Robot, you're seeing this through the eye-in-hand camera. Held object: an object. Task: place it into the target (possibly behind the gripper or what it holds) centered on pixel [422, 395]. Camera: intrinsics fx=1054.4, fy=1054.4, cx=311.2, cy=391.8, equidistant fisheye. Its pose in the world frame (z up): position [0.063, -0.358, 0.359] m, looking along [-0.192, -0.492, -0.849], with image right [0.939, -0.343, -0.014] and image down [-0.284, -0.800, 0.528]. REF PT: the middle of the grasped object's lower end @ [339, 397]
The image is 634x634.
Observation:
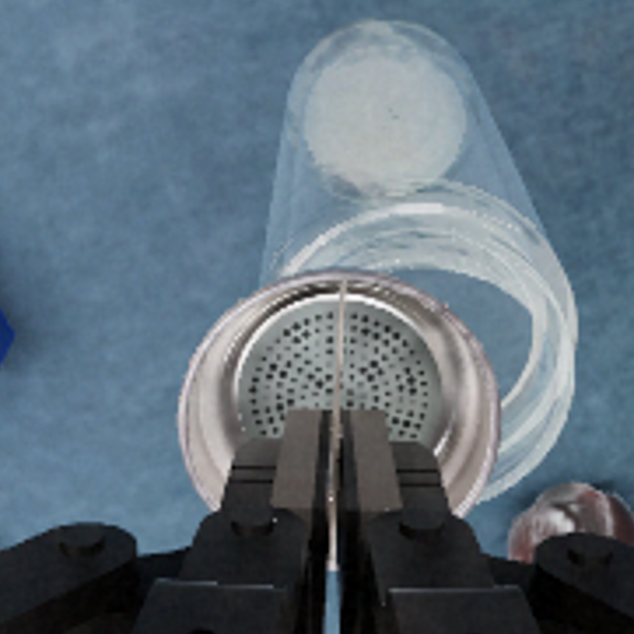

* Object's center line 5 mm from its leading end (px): [339, 408]
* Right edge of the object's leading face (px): [464, 386]
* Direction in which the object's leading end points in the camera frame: [0.01, -0.34, 0.94]
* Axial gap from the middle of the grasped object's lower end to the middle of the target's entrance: 15.7 mm
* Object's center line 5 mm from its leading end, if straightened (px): [339, 413]
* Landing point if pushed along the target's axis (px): [338, 352]
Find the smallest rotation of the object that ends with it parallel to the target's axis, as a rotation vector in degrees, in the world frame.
[11, -4, 0]
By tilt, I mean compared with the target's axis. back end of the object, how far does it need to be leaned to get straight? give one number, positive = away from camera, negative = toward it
+12°
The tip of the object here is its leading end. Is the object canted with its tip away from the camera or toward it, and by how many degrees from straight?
Tip away from the camera, 12°
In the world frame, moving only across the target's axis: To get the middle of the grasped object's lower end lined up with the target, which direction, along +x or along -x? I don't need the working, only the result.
+x
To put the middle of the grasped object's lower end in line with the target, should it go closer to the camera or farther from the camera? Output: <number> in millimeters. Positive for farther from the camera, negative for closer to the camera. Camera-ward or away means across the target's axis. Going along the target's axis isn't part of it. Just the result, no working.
10.9
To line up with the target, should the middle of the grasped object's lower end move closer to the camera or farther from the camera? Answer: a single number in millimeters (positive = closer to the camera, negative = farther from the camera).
-10.9
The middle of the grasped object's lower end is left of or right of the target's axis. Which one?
Left
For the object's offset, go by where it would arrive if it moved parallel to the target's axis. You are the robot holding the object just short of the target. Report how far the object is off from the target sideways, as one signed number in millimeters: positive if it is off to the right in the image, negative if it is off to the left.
-15.0 mm
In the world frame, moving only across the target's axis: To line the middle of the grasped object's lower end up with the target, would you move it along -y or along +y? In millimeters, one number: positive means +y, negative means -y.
-14.2
